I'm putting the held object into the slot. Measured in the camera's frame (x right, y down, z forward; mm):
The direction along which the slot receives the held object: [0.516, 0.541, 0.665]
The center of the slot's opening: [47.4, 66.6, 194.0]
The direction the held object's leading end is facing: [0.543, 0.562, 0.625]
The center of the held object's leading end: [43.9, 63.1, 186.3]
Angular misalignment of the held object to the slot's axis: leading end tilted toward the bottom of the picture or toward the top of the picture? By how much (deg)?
down, 2 degrees
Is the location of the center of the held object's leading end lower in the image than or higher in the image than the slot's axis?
lower
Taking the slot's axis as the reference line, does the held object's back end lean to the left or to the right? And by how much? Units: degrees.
left, 2 degrees
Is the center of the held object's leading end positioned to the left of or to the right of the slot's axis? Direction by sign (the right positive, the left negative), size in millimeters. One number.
1.2
